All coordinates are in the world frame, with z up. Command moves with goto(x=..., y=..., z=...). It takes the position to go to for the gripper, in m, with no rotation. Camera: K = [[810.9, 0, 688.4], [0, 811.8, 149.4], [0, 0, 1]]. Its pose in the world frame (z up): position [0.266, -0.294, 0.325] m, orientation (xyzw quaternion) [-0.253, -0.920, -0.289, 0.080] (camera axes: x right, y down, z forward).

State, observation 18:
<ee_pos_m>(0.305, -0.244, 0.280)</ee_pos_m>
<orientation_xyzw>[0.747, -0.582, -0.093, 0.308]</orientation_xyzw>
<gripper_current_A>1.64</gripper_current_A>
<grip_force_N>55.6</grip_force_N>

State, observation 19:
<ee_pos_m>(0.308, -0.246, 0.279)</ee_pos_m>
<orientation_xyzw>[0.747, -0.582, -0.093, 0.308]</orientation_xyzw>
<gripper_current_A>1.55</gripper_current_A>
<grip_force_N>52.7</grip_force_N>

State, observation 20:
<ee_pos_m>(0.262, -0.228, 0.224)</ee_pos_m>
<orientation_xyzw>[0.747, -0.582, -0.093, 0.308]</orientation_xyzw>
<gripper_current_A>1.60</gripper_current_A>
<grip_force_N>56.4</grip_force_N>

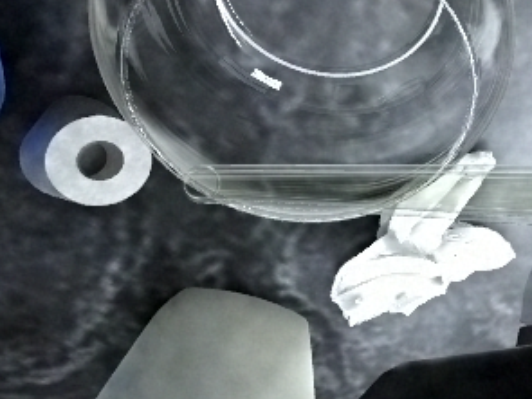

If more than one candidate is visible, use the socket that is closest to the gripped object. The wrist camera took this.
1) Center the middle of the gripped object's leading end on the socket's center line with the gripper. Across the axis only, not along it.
goto(x=0.261, y=-0.229, z=0.223)

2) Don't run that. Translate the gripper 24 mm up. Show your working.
Now at (0.262, -0.228, 0.224)
Move by (0.000, 0.000, 0.024)
x: 0.262 + 0.000 = 0.262
y: -0.228 + 0.000 = -0.228
z: 0.224 + 0.024 = 0.248
Final answer: goto(x=0.262, y=-0.228, z=0.248)

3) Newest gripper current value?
1.60 A
